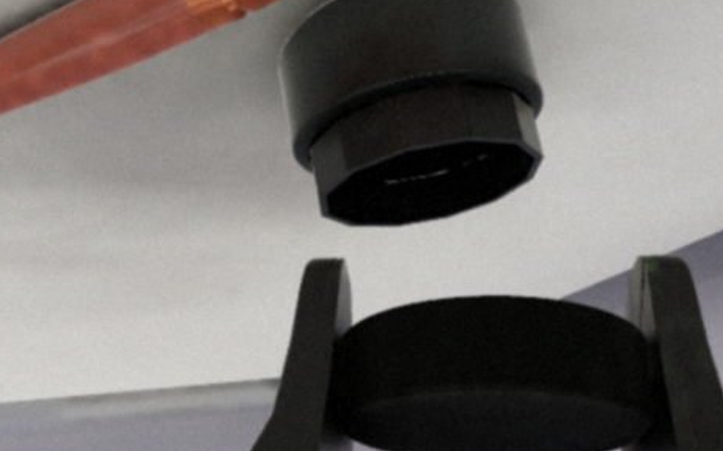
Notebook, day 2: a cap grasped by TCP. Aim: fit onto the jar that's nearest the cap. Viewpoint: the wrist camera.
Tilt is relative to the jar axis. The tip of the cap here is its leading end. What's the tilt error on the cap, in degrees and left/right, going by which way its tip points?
11° right
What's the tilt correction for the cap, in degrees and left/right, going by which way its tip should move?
11° left
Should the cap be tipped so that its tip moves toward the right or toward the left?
Its tip should move toward the left.
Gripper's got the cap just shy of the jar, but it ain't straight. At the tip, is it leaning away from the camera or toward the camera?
Away
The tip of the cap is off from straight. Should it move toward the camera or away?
toward
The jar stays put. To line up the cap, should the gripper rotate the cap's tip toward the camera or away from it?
Rotate the tip 11° toward the camera.
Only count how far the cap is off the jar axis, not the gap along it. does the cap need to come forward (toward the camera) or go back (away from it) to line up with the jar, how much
back, 14.1 mm
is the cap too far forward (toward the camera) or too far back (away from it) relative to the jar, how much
too far forward, 14.1 mm
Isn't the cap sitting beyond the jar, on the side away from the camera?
No
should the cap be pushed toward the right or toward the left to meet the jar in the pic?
toward the left
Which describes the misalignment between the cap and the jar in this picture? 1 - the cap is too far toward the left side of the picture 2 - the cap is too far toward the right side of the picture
2
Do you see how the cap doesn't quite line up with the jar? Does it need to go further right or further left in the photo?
It needs to go further left.
